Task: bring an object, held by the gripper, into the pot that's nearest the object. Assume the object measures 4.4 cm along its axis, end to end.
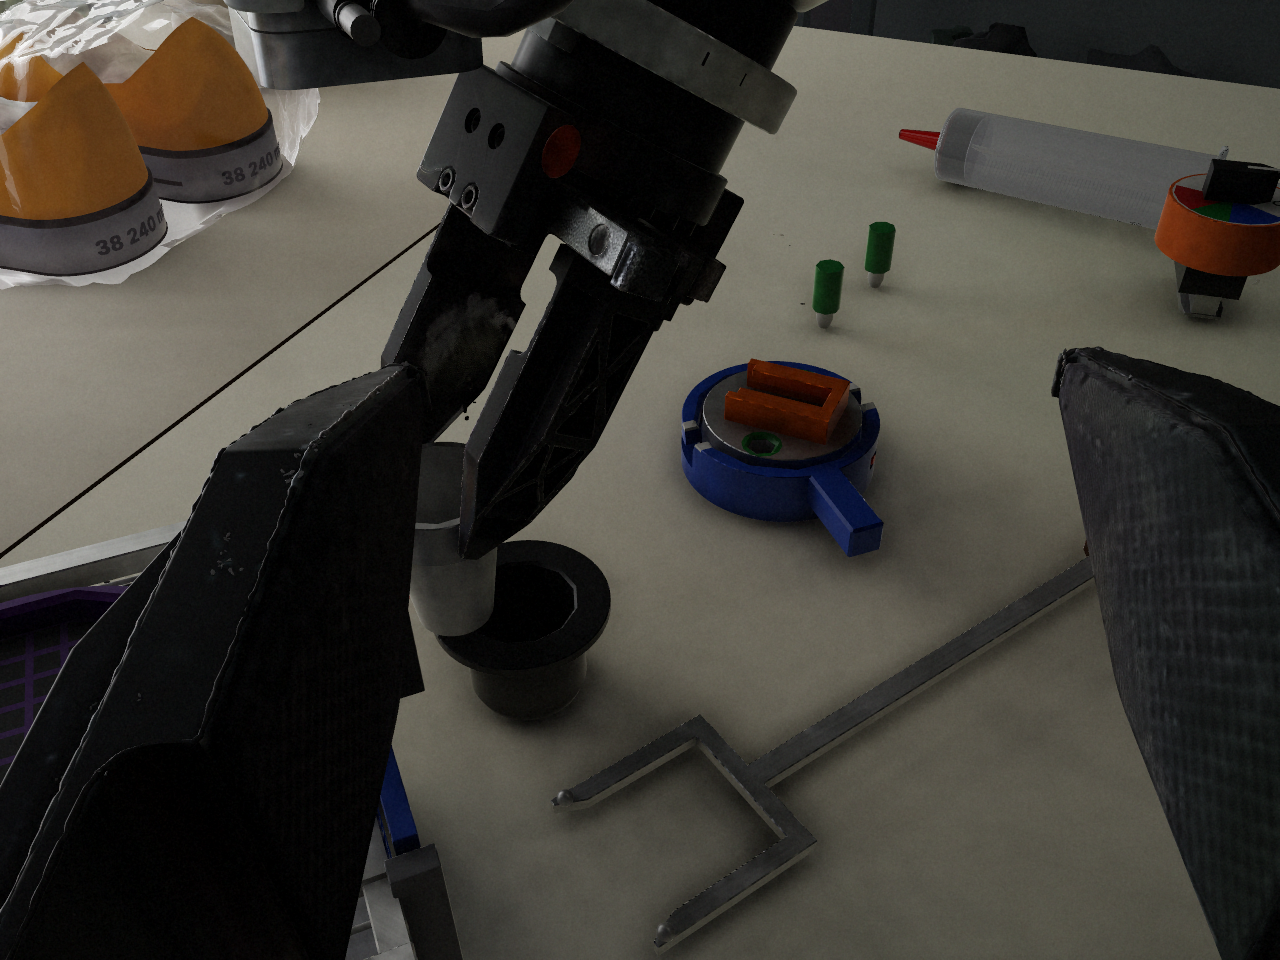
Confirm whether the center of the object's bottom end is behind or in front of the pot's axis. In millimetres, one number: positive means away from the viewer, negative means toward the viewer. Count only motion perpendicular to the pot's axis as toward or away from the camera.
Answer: -6.3
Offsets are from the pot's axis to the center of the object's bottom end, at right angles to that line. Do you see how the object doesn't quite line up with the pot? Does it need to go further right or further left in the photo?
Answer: It needs to go further right.
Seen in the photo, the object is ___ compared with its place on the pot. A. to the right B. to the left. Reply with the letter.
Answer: B
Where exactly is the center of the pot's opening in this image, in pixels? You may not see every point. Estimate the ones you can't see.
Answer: [520, 600]
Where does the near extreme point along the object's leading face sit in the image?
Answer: [459, 636]
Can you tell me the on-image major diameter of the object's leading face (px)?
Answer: 78
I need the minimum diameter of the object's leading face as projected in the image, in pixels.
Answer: 55
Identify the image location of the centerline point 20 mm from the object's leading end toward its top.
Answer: [447, 554]
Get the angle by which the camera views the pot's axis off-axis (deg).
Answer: 45
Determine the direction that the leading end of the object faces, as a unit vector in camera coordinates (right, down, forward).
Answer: [0.00, 0.76, 0.65]
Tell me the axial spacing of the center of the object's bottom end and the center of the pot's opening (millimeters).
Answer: 7.0
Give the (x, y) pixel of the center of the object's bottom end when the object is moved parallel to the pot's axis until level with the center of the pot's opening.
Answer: [459, 626]
